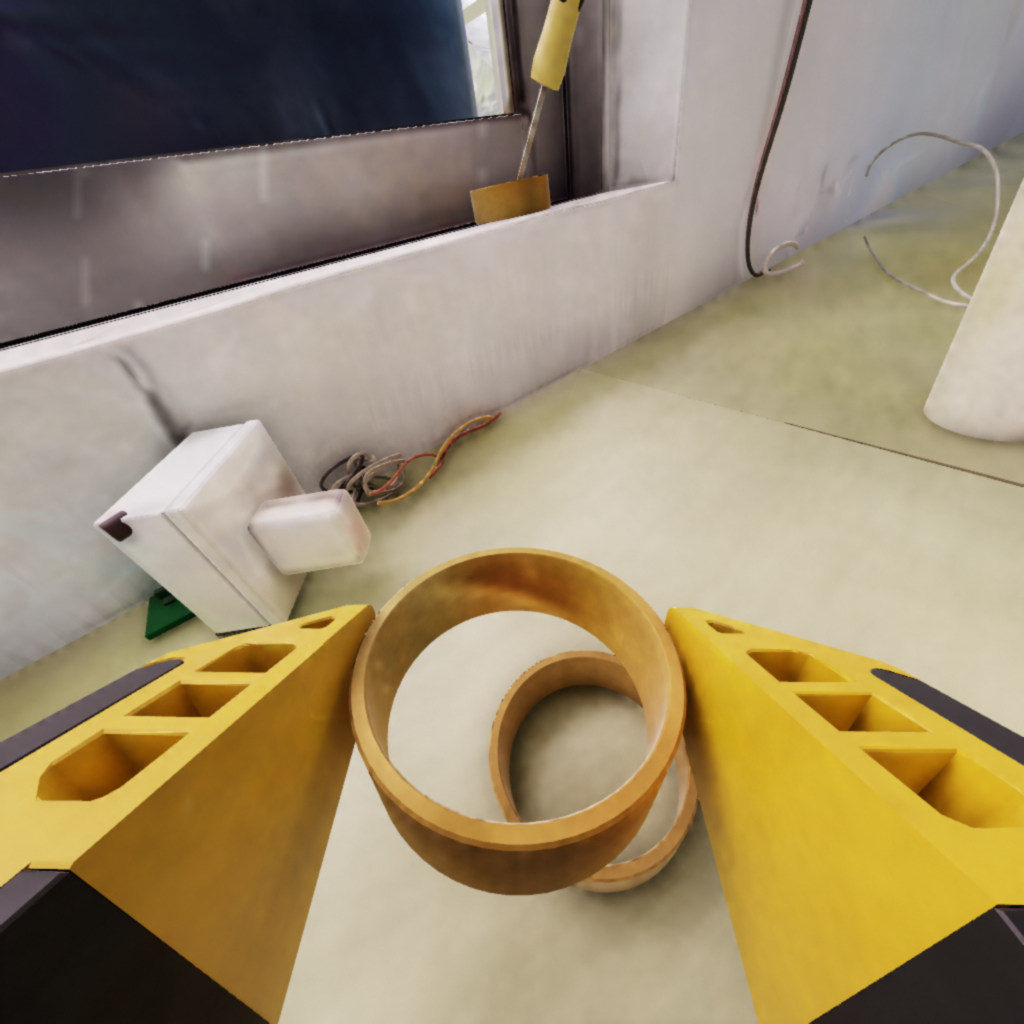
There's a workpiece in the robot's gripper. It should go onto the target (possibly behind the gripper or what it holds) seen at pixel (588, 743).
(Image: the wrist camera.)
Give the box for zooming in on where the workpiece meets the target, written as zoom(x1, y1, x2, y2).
zoom(220, 434, 810, 1024)
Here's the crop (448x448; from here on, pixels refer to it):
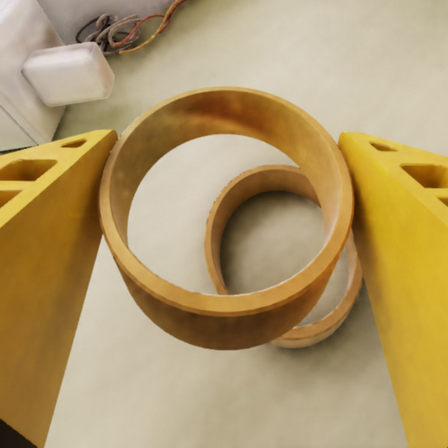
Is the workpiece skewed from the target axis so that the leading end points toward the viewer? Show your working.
If it were straight, the workpiece would be seen about 24° from end-on
It's seen about 30° from end-on
Its back end leans 30 - 24 = 6° away from the viewer, so its leading end points toward the viewer
=> yes
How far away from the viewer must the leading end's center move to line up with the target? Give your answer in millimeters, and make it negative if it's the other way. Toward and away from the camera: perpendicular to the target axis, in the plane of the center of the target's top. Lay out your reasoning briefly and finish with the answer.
Leading end at [225, 208], target at [280, 235]
Gap along the axis ≈ 42.9 mm
Pushed straight on, it lands at [240, 251]
Its miss has a component of 8.8 px toward the viewer
Scale that way ≈ 2.67 px/mm
Offset = 8.8 / 2.67 = 3.3 mm
=> +3.3
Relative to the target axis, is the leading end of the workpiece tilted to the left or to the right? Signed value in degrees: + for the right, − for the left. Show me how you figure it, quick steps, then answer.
Leading end at [225, 208]
20 mm back along its center line: [225, 169]
If it were straight, that would be at [215, 177]
The difference has a component of 10.7 px to the right
At about 3.51 px/mm, that's 10.7 / 3.51 = 3.0 mm
Its back end leans asin(3.0 / 20) = 9° that way, so its leading end points to the left
=> -9
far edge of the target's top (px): [262, 164]
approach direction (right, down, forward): [0.15, 0.74, 0.65]
